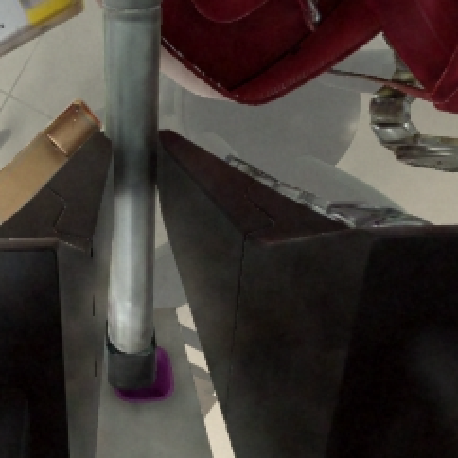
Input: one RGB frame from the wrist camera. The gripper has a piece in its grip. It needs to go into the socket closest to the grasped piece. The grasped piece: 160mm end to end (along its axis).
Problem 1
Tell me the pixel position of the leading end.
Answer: (130, 368)
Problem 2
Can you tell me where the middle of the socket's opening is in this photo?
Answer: (142, 372)
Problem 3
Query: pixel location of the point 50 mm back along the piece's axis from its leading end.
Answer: (130, 231)
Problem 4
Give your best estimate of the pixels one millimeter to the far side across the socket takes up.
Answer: 3.3
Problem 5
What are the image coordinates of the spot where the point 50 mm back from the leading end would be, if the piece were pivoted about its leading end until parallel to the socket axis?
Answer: (126, 233)
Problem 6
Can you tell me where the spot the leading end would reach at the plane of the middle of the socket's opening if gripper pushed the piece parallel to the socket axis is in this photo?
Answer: (130, 372)
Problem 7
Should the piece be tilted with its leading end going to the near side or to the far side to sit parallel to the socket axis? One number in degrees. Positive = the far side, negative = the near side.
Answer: 1
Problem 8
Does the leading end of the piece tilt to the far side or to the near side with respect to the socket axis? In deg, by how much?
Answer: Near side, 1 degree
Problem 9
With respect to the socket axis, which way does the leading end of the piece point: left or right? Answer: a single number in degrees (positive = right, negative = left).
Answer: -1
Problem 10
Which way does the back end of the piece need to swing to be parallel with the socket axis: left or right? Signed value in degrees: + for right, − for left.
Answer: -1
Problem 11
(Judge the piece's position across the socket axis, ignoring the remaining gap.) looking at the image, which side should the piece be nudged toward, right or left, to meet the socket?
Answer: right
